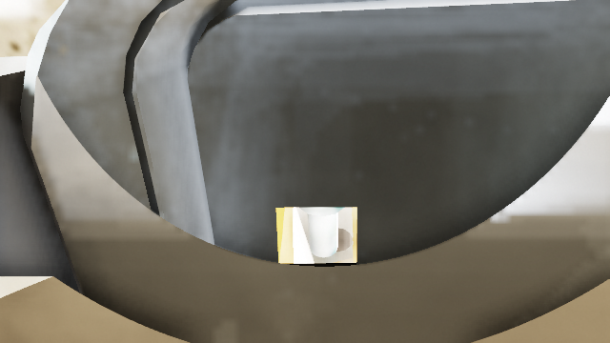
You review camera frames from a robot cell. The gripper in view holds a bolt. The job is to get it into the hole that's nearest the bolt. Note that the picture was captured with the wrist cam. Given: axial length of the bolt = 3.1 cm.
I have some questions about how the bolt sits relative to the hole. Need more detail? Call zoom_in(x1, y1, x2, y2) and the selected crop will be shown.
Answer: zoom_in(260, 190, 370, 300)
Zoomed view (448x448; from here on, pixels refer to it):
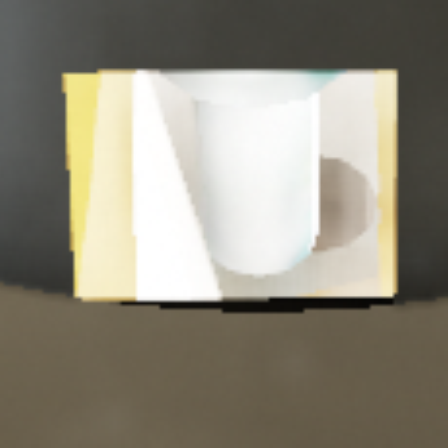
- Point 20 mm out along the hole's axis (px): (308, 52)
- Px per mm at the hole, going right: 10.3
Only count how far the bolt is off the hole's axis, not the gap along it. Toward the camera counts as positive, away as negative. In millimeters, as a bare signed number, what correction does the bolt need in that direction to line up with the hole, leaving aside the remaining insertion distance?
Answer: -5.3
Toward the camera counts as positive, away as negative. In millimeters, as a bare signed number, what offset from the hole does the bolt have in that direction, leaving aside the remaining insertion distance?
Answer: 5.3
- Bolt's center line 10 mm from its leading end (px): (256, 155)
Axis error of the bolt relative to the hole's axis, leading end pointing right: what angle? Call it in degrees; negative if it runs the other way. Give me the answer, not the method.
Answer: -1
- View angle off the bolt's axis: 43°
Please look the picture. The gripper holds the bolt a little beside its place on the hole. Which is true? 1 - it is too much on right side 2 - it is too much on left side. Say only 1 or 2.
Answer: 2
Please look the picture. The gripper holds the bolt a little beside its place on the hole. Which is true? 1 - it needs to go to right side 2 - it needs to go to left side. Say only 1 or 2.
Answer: 1
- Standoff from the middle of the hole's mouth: 2.1 mm
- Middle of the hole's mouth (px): (312, 202)
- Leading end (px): (258, 231)
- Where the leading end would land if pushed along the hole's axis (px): (259, 245)
